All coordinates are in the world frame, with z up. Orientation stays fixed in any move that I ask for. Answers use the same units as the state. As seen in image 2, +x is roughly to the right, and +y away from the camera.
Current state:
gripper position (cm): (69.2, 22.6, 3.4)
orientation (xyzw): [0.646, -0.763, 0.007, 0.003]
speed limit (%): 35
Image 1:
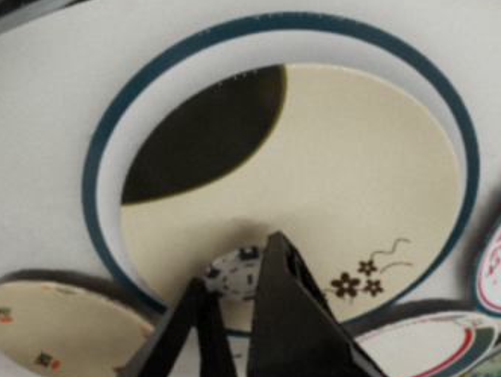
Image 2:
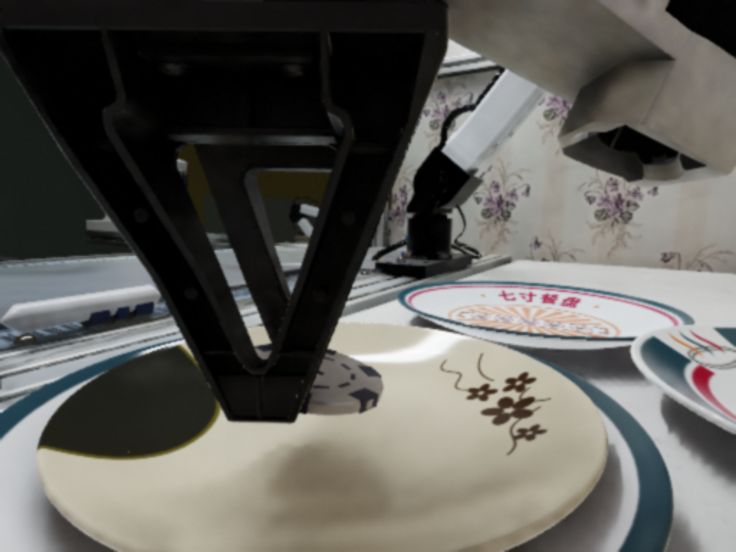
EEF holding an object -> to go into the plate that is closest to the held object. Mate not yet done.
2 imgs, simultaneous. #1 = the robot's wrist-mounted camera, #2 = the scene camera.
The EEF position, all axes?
(69.2, 22.6, 3.4)

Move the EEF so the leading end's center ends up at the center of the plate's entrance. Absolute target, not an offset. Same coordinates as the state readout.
(70.1, 25.0, 2.5)

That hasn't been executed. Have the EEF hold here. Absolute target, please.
(69.2, 22.6, 3.4)
